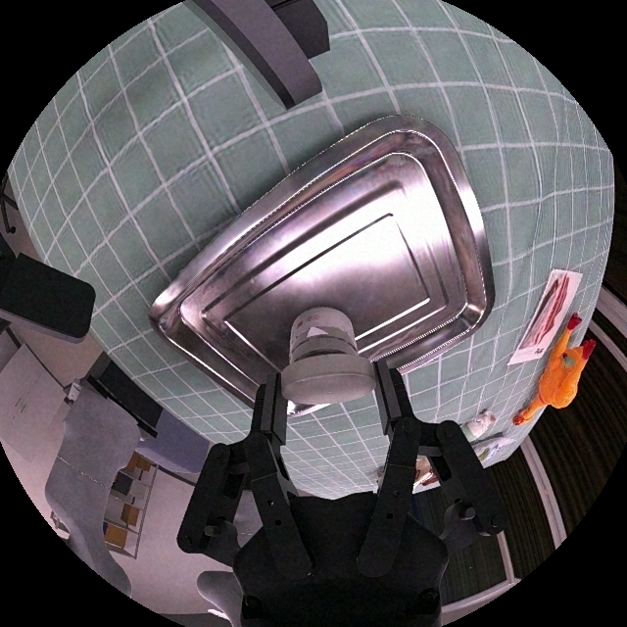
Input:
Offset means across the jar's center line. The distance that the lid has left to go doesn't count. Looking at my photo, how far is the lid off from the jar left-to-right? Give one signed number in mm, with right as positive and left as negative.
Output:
+1.8 mm
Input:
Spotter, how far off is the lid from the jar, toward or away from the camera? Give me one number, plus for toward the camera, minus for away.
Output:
+12.9 mm
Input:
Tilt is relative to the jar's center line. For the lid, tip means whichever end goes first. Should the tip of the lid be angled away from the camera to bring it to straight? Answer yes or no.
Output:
yes
